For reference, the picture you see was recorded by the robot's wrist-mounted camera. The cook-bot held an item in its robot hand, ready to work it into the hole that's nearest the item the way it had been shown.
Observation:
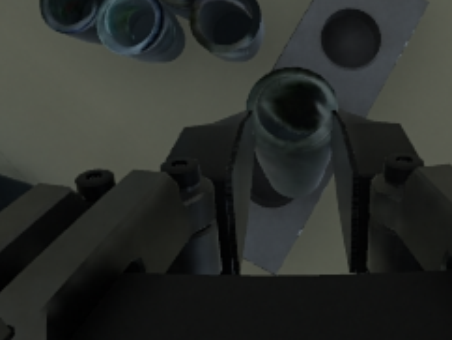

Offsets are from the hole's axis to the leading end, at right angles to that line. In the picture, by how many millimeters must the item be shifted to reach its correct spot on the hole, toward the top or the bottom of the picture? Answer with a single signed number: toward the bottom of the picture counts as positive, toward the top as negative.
+2.8 mm

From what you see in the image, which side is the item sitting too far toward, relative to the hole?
The right

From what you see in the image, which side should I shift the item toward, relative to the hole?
The left

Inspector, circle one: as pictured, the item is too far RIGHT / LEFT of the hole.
Right

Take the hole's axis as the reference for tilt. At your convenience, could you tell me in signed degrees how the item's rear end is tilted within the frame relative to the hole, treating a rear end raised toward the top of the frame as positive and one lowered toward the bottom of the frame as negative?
+24°

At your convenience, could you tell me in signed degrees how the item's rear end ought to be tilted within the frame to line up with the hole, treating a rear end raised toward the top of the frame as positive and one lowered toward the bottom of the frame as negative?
-24°

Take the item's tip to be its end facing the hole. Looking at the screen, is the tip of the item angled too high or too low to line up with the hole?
Too low
